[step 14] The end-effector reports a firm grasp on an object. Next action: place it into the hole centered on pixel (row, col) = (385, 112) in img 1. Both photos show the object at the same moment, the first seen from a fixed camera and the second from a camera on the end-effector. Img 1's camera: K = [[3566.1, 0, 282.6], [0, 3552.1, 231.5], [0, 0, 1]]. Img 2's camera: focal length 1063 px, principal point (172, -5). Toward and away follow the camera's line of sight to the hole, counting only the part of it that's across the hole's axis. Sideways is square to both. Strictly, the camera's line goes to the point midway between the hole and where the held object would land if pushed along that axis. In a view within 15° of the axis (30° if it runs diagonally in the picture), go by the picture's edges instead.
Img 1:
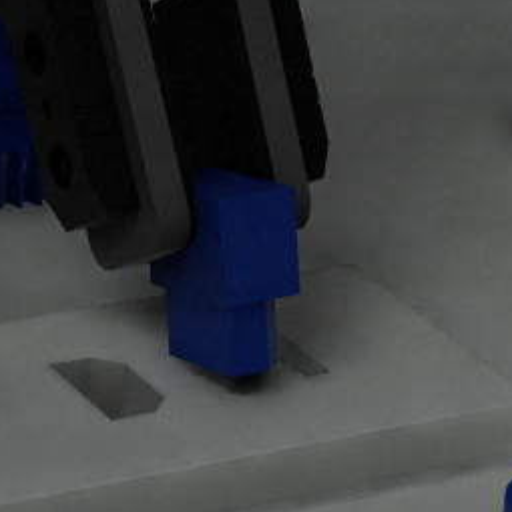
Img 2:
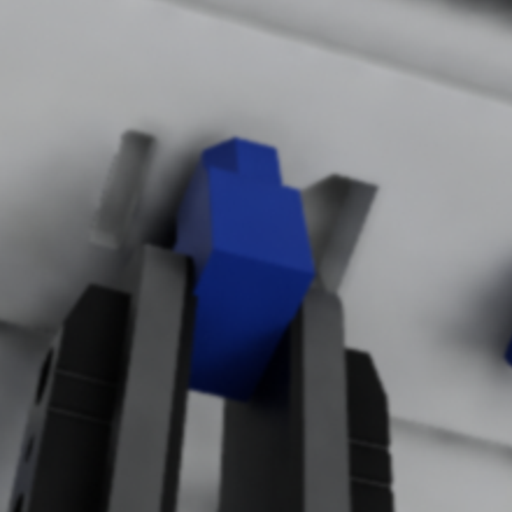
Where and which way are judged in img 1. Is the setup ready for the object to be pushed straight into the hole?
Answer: No. Swing the object's back end 7.5° right and 11.5° towards the camera, pivoting on its leading end. Move the object 15.9 mm left and 5.2 mm towards the camera. Then guide it straight in.
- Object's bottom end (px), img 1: (229, 360)
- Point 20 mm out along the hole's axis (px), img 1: (120, 253)
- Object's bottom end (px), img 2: (222, 191)
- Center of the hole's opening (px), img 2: (321, 237)
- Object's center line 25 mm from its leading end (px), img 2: (232, 327)
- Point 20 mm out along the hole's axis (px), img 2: (355, 312)
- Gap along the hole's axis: 2.6 mm
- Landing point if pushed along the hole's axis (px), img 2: (219, 183)
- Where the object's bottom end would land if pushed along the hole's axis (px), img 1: (227, 377)
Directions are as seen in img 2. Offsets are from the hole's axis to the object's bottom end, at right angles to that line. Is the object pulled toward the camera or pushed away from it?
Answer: pulled
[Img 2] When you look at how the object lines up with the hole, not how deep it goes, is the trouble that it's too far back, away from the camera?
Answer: No
